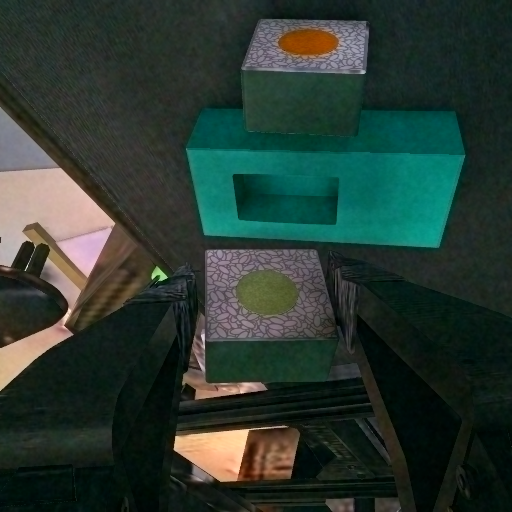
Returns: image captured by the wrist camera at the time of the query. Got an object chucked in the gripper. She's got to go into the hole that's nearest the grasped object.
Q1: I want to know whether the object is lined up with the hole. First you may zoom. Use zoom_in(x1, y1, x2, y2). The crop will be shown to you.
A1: zoom_in(160, 120, 420, 380)
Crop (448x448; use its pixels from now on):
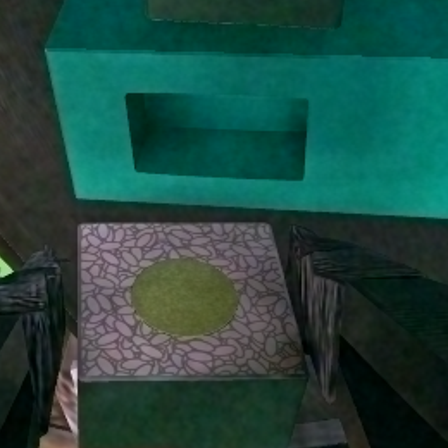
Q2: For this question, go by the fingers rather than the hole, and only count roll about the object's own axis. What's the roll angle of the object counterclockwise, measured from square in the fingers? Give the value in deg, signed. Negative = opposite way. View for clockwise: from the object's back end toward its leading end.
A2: -5
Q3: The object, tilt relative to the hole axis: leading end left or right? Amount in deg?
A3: left, 12°
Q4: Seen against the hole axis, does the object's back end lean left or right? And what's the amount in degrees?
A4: right, 12°
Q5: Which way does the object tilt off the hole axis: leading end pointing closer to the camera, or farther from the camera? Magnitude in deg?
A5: farther, 5°
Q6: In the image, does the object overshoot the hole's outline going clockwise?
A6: Yes.
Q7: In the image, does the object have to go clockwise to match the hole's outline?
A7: No.
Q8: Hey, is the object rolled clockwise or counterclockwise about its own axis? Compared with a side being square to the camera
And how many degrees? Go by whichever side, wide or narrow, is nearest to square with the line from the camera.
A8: clockwise, 8°
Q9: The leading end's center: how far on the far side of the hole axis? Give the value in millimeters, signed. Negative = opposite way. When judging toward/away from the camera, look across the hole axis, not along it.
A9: 3.1
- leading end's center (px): (171, 259)
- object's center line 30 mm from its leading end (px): (184, 384)
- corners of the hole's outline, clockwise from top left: (124, 91), (309, 97), (303, 181), (135, 173)
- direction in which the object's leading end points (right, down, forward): [-0.07, -0.69, 0.72]
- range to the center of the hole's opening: 18.7 cm
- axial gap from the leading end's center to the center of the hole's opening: 34.6 mm
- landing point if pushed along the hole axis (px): (193, 144)
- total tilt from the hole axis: 13°
